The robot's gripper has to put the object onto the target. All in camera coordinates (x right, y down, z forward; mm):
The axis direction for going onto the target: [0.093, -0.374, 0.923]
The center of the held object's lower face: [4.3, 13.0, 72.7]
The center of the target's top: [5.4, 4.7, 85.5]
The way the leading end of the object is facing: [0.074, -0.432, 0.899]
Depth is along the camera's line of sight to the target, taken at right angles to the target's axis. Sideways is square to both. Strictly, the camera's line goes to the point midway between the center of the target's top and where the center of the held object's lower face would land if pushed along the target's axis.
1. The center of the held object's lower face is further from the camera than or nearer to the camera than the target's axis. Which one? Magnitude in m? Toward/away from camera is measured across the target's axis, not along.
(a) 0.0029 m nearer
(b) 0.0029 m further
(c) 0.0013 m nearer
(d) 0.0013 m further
b
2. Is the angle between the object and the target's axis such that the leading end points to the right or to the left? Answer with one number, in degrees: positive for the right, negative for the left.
-1.3
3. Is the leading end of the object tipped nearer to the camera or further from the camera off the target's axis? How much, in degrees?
3.5° nearer
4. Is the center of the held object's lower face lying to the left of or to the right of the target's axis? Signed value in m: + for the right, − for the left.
0.0004
